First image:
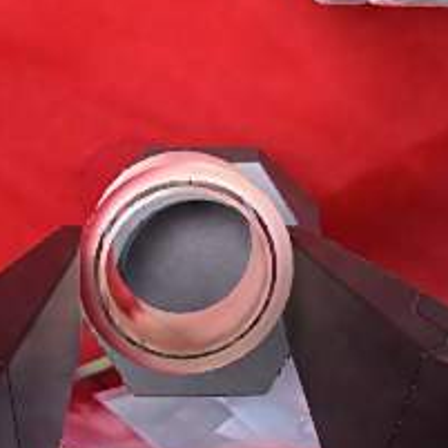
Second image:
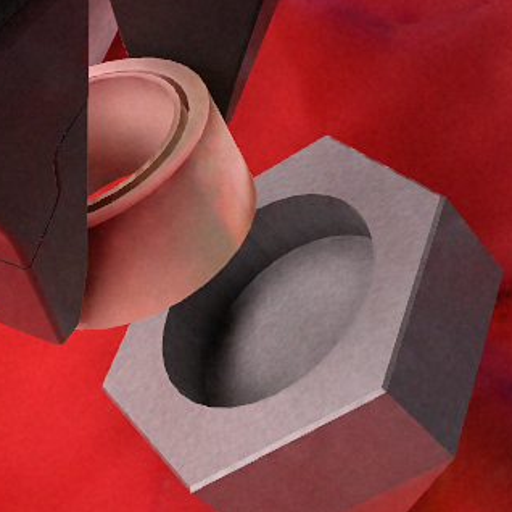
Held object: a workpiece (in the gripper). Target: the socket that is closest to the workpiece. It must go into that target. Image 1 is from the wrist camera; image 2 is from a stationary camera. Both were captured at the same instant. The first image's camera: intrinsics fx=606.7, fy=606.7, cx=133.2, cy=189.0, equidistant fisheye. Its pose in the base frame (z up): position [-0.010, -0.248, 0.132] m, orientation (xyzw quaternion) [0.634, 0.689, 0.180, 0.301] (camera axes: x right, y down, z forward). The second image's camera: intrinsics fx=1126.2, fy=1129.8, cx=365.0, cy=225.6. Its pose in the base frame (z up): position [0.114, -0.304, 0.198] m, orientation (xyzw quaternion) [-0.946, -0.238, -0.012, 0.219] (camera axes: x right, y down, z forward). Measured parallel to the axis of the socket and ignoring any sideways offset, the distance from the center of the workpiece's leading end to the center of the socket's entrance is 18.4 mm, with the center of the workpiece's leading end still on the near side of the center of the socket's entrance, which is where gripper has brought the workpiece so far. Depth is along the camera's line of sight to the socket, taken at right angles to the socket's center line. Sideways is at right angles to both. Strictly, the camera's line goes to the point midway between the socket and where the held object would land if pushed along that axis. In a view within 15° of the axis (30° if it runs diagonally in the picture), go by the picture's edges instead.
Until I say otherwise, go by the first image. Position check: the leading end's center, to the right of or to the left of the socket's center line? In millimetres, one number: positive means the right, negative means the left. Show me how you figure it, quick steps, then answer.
Leading end at [182, 246], socket at [196, 283]
Gap along the axis ≈ 18.4 mm
Pushed straight in, it lands at [190, 241]
Its miss has a component of 6.0 px to the left
Scale that way ≈ 4.48 px/mm
Offset = 6.0 / 4.48 = 1.3 mm
Answer: -1.3

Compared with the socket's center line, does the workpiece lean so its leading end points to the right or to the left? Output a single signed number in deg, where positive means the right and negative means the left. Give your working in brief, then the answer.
Leading end at [182, 246]
10 mm back along its center line: [185, 260]
If it were straight, that would be at [177, 249]
The difference has a component of 7.4 px to the right
At about 5.65 px/mm, that's 7.4 / 5.65 = 1.3 mm
Its back end leans asin(1.3 / 10) = 7° that way, so its leading end points to the left
Answer: -7

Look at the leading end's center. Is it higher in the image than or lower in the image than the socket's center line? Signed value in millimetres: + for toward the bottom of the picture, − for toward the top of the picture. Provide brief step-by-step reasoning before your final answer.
Leading end at [182, 246], socket at [196, 283]
Gap along the axis ≈ 18.4 mm
Pushed straight in, it lands at [190, 241]
Its miss has a component of 41.8 px toward the top of the picture
Scale that way ≈ 4.47 px/mm
Offset = 41.8 / 4.47 = 9.4 mm
Answer: -9.4

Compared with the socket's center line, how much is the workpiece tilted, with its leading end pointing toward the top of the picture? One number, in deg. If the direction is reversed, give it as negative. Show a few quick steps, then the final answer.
Leading end at [182, 246]
10 mm back along its center line: [185, 260]
If it were straight, that would be at [177, 249]
The difference has a component of 11.3 px toward the bottom of the picture
At about 5.66 px/mm, that's 11.3 / 5.66 = 2.0 mm
Its back end leans asin(2.0 / 10) = 12° that way, so its leading end points toward the top of the picture
Answer: 12
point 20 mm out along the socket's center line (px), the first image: [188, 295]
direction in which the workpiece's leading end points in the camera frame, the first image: [0.04, -0.16, 0.99]
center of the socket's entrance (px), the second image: [263, 295]
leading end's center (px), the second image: [137, 233]
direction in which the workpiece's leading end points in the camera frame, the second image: [0.29, 0.67, 0.68]
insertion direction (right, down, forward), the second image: [0.51, 0.57, 0.64]
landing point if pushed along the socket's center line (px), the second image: [214, 302]

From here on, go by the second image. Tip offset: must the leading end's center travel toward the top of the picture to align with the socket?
yes

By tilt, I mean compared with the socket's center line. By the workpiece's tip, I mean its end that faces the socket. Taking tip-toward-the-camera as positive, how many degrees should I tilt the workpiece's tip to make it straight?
6 degrees

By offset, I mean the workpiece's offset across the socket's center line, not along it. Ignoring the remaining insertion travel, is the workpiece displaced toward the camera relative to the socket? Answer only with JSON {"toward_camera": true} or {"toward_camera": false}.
{"toward_camera": false}

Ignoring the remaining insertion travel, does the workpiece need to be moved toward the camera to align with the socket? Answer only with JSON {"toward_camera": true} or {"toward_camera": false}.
{"toward_camera": true}
